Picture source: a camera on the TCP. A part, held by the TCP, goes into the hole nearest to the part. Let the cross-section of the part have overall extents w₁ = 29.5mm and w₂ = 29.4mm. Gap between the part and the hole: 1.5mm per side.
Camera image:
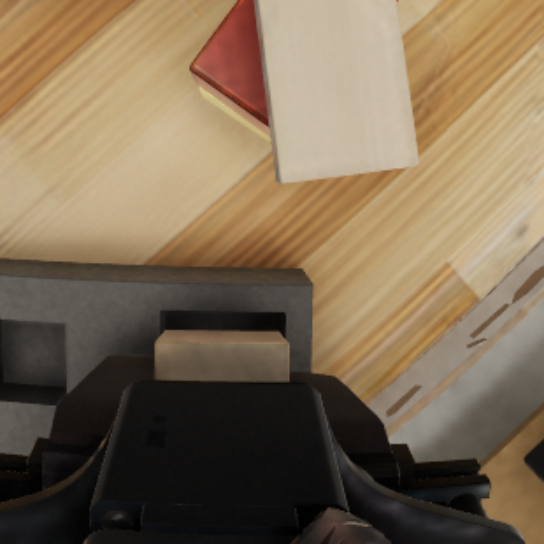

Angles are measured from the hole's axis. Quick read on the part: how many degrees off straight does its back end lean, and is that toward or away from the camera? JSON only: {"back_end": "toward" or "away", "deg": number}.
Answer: {"back_end": "toward", "deg": 8}
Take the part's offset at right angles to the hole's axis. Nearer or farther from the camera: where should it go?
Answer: nearer
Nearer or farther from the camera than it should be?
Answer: farther
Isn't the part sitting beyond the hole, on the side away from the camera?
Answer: Yes
